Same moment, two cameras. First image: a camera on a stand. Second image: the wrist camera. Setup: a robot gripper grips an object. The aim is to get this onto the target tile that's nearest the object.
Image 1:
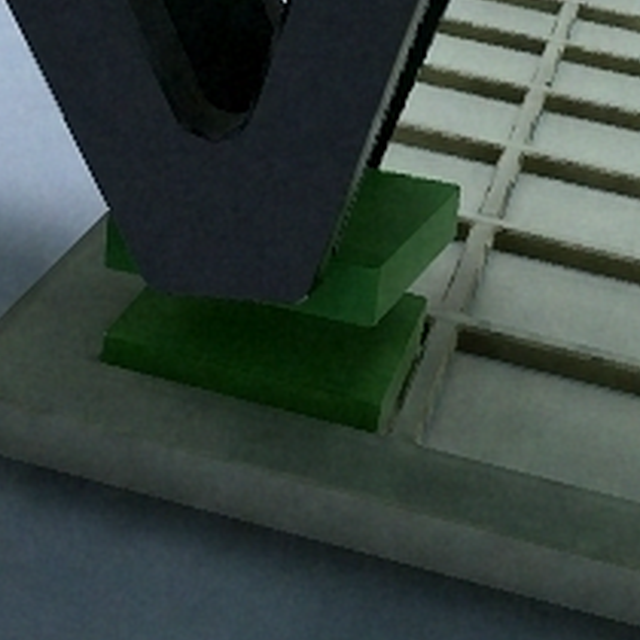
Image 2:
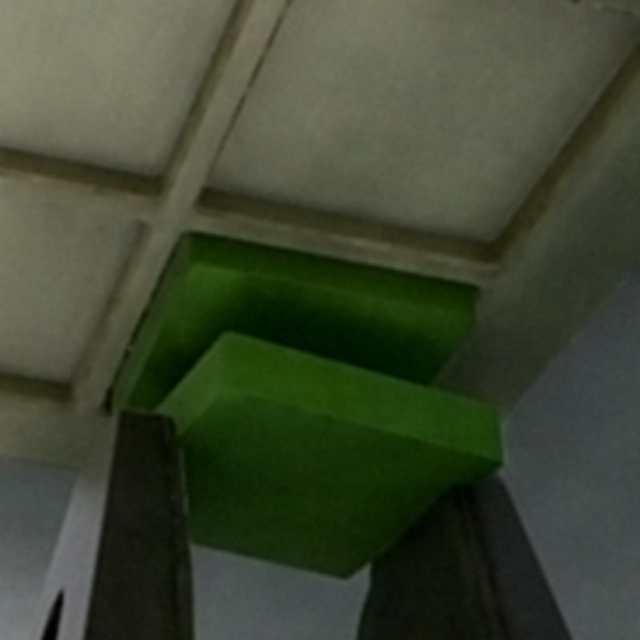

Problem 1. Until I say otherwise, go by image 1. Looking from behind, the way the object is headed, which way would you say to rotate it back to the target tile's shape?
Counterclockwise.
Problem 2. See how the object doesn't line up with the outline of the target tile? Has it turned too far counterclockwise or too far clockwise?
clockwise
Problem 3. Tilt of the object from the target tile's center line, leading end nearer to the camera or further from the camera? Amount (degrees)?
Nearer, 1°
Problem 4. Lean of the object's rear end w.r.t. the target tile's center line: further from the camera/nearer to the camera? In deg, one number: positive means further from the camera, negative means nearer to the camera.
+1
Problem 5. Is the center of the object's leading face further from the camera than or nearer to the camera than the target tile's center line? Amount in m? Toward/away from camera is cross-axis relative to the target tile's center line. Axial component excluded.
Nearer, 0.0002 m
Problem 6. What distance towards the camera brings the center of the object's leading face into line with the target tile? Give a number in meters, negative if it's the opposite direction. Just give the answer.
-0.0002
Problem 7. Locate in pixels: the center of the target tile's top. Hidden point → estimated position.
(275, 314)
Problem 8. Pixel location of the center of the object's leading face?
(287, 252)
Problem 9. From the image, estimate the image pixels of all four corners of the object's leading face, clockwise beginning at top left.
(101, 268), (216, 187), (457, 237), (372, 329)
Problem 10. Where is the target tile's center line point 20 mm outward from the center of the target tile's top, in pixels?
(310, 110)
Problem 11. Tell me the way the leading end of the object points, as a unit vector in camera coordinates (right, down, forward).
[-0.09, 0.97, 0.24]
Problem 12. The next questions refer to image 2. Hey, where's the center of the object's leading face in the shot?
(291, 440)
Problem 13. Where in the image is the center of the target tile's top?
(285, 381)
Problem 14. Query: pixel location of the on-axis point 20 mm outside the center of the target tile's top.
(298, 580)
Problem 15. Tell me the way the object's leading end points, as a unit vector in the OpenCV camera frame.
[0.05, -0.86, 0.50]
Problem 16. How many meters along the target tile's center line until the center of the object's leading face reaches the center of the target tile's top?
0.0064 m
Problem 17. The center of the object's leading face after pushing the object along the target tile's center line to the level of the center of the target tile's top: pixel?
(287, 380)
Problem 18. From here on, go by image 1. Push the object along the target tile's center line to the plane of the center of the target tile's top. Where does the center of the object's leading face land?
(276, 315)
